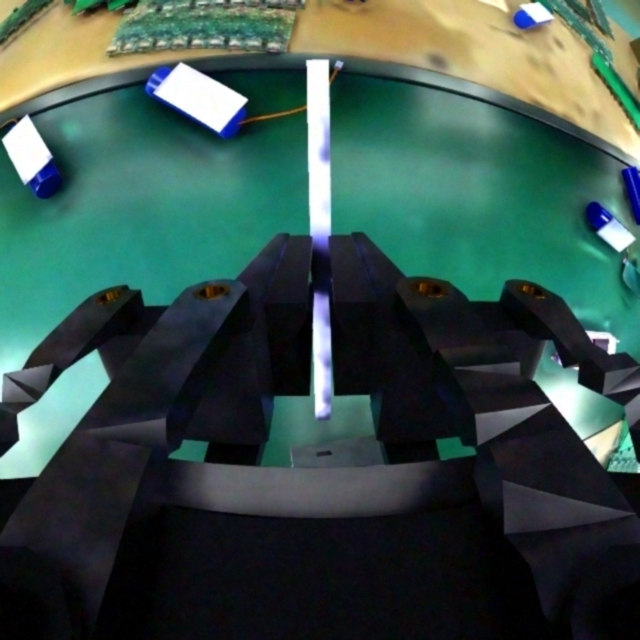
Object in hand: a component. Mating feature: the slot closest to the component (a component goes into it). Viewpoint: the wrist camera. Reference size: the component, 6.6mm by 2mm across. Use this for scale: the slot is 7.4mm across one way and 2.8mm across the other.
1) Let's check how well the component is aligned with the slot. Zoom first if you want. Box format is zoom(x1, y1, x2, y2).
zoom(260, 370, 390, 500)
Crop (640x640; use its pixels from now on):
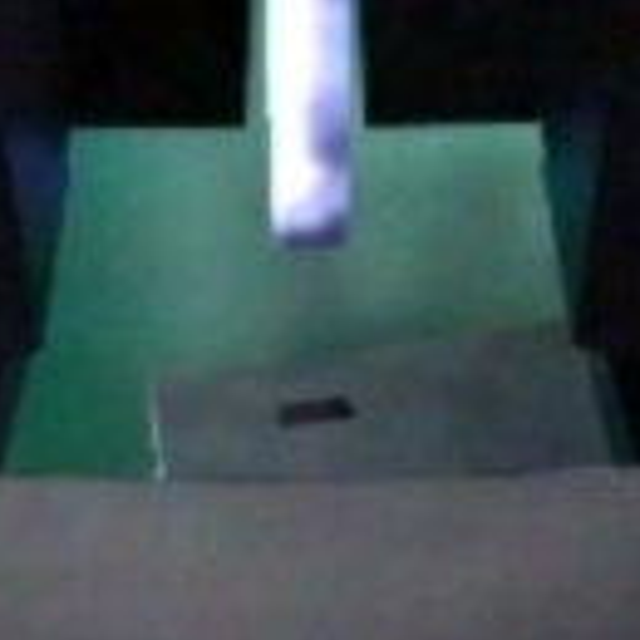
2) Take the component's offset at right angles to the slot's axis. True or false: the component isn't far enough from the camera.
False
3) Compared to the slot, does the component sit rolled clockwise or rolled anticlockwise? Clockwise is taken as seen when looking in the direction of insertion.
Clockwise
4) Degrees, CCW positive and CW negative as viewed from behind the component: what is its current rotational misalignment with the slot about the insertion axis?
-10°
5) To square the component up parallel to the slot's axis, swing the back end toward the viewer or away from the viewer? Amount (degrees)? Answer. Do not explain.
0 degrees
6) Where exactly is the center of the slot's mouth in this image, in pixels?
(315, 411)
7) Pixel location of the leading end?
(310, 240)
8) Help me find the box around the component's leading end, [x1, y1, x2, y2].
[274, 232, 347, 249]
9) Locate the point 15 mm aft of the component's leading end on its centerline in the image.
(309, 118)
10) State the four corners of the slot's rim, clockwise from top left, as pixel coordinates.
(276, 406), (349, 396), (354, 416), (281, 427)
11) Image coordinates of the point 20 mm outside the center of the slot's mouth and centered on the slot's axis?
(316, 278)
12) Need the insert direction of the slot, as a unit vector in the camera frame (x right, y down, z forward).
[0.01, 0.88, 0.47]
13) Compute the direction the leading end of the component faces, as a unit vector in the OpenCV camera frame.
[0.01, 0.89, 0.46]
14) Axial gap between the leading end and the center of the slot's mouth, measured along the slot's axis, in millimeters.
23.2 mm
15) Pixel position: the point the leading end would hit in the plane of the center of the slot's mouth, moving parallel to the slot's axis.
(310, 398)
